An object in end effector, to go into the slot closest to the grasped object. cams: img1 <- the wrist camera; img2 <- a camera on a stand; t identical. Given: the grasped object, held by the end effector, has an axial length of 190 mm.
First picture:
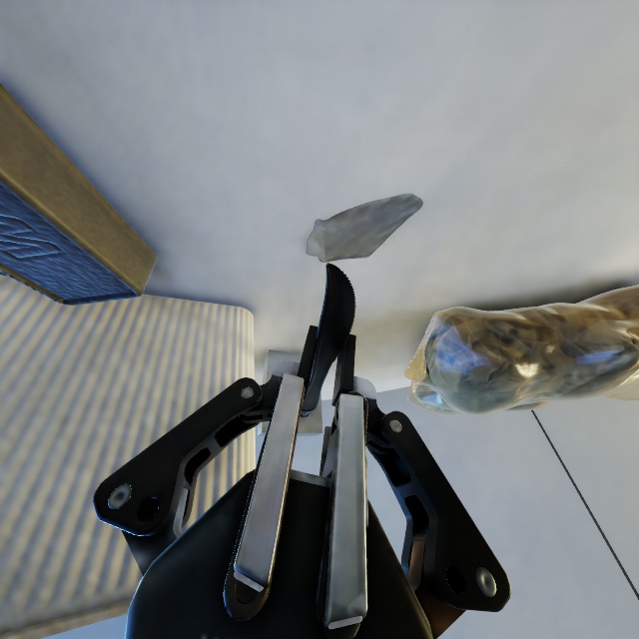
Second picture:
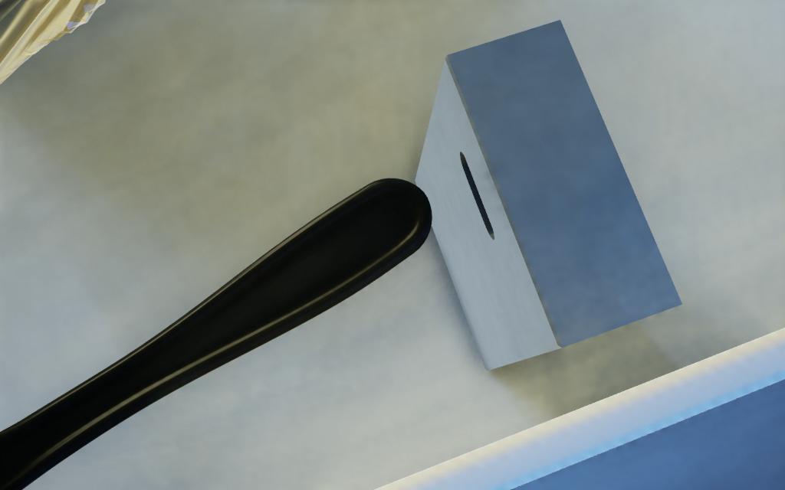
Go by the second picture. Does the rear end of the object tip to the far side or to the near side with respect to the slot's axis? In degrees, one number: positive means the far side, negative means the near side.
2
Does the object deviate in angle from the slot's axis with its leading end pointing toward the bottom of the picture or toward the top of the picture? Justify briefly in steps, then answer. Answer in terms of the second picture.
Leading end at [425, 195]
50 mm back along its center line: [242, 316]
If it were straight, that would be at [215, 264]
The difference has a component of 57.5 px toward the bottom of the picture
At about 4.44 px/mm, that's 57.5 / 4.44 = 13.0 mm
Its rear end leans asin(13.0 / 50) = 15° that way, so its leading end points toward the top of the picture
=> Up
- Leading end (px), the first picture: [306, 410]
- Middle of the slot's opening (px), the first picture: [299, 414]
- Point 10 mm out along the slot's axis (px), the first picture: [302, 412]
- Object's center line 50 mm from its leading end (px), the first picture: [311, 393]
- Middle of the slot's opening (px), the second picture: [476, 195]
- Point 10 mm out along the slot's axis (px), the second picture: [435, 209]
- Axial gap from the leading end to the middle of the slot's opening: 10.8 mm
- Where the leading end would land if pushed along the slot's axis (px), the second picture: [468, 180]
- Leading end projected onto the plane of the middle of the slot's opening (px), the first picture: [303, 412]
